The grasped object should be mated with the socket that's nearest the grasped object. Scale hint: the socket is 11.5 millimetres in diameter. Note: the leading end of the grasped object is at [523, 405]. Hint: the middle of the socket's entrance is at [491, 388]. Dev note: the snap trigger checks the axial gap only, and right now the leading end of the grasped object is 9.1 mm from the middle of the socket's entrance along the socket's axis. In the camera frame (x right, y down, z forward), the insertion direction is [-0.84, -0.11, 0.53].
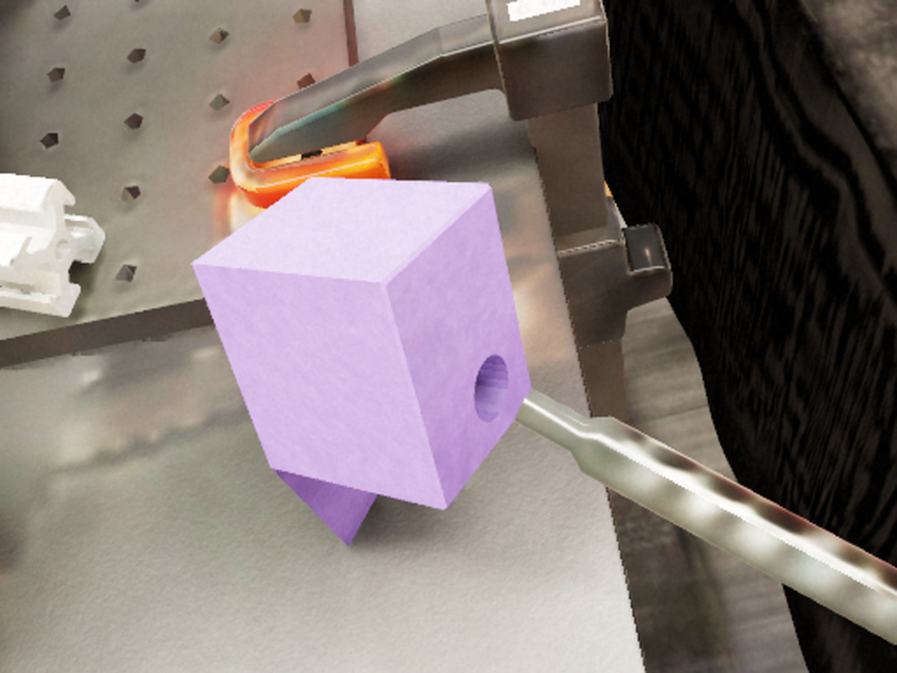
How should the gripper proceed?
Tilt the grasped object's tail end 19° toward the top of the picture and 19° to the near side, pivoting on its leading end. Move the grasped object 1.9 mm toward the top of the picture and 5.0 mm to the far side. Then push it straight in.
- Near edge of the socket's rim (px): [474, 385]
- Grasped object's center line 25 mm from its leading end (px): [665, 482]
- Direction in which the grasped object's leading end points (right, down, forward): [-0.86, -0.46, 0.22]
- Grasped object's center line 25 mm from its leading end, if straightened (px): [674, 430]
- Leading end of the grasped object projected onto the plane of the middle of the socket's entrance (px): [475, 397]
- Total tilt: 27°
